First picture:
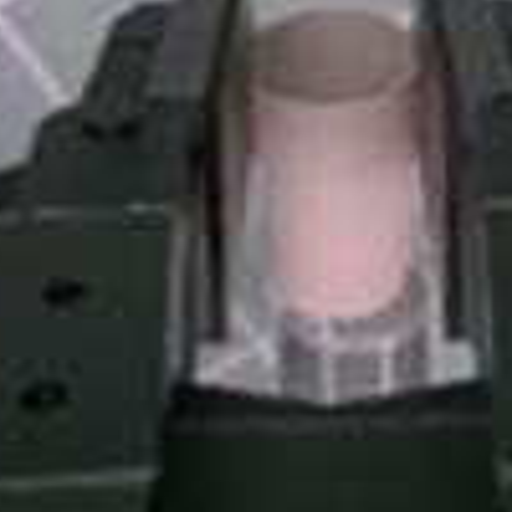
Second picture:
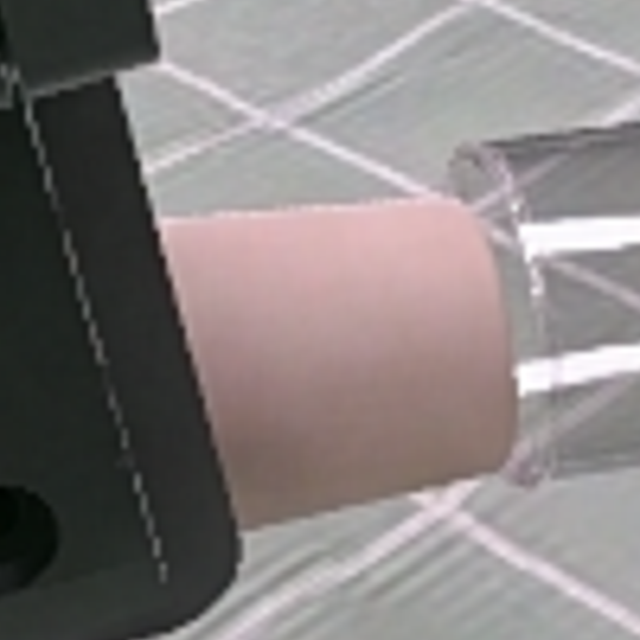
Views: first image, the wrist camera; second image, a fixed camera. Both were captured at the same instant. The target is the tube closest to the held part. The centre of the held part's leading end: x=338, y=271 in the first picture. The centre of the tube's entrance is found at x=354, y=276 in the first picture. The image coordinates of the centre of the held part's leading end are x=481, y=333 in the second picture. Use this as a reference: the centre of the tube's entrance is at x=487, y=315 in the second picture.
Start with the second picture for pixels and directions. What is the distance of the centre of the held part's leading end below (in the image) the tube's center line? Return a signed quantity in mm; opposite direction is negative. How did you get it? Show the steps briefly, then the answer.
Leading end at x=481, y=333, tube at x=487, y=315
Gap along the axis ≈ 0.9 mm
Pushed straight in, it lands at x=496, y=330
Its miss has a component of 16.1 px down in the image
Scale that way ≈ 18.08 px/mm
Offset = 16.1 / 18.08 = 0.9 mm
Final answer: 0.9
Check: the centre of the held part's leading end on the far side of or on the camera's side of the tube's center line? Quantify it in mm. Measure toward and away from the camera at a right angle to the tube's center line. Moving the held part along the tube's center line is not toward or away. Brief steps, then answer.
The second picture: leading end at x=481, y=333, tube at x=487, y=315
The first picture: leading end at x=338, y=271, tube at x=354, y=276
Let g be the gap along the axis, d the offset away from the second picture's camera, and s the offset downward in the second picture
s ≈ 0.9 mm
In the second picture it looks 0.5 mm out along the axis: 0.97 g + 0.24 d = 0.5
In the first picture it looks -1.8 mm across the axis (right is positive): 0.79 d - 0.61 s = -1.8
Solving: g = 0.9 mm, d = -1.6 mm
Final answer: 1.6 mm to the camera's side
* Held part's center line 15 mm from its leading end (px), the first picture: x=335, y=155
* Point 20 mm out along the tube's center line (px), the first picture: x=351, y=123
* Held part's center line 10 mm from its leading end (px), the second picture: x=304, y=360
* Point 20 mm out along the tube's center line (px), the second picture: x=135, y=365
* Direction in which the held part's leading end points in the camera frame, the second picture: [0.98, -0.14, 0.12]
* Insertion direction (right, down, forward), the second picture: [0.98, -0.12, 0.13]
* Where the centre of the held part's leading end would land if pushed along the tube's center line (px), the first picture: x=338, y=278
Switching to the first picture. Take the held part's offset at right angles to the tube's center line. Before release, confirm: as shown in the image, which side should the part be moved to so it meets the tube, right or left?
Right
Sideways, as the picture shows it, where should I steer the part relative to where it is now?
Further right
